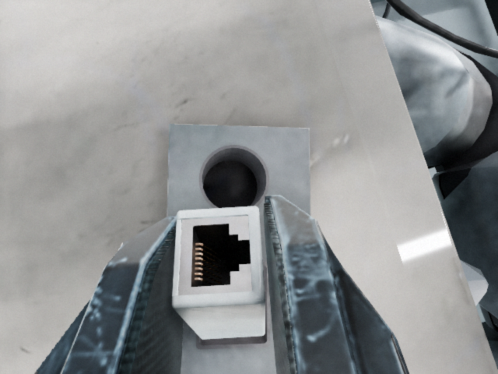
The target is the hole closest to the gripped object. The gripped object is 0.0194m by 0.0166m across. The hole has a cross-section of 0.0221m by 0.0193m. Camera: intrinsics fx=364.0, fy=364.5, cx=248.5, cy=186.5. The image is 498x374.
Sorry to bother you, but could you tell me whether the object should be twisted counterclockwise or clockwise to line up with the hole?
Clockwise

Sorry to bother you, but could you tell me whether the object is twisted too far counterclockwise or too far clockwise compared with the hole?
Counterclockwise

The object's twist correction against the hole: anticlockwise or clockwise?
The twist correction is clockwise.

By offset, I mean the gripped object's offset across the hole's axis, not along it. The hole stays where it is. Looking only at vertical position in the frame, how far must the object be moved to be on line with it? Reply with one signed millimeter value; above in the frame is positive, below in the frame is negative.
-3 mm

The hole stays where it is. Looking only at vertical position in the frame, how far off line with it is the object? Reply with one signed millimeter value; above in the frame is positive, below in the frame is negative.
+3 mm

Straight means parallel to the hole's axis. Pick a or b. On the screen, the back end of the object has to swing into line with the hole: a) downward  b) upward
a

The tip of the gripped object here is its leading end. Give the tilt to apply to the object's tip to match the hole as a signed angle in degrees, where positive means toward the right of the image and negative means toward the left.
-8°

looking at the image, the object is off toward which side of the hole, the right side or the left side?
the left side
